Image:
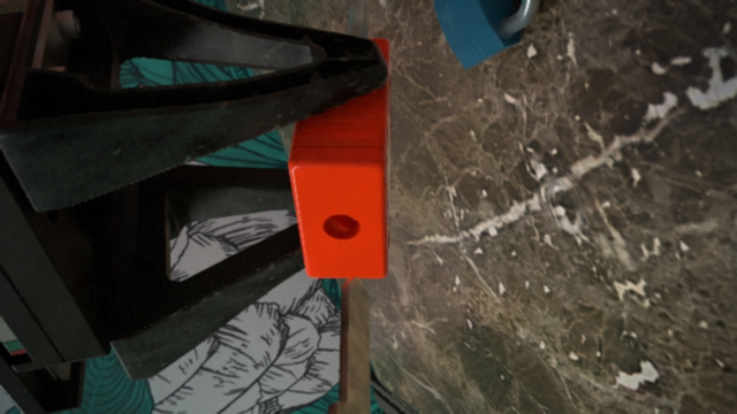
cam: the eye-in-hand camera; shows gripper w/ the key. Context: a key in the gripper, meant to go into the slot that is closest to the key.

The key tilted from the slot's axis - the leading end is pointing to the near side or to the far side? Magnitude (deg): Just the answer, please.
Near side, 2 degrees

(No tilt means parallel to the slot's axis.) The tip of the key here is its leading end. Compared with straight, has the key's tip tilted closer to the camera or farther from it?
Closer to the camera.

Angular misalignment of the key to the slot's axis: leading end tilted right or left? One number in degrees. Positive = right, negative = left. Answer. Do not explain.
-3

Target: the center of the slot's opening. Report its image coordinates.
x=341, y=227

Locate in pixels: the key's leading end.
x=355, y=280

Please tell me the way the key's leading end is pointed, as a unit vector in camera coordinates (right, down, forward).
[0.00, -0.75, 0.66]

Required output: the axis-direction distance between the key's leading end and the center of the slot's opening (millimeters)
14.5 mm

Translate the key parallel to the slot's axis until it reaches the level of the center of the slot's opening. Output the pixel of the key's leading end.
x=359, y=228

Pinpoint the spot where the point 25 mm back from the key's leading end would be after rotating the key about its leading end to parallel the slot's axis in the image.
x=348, y=389
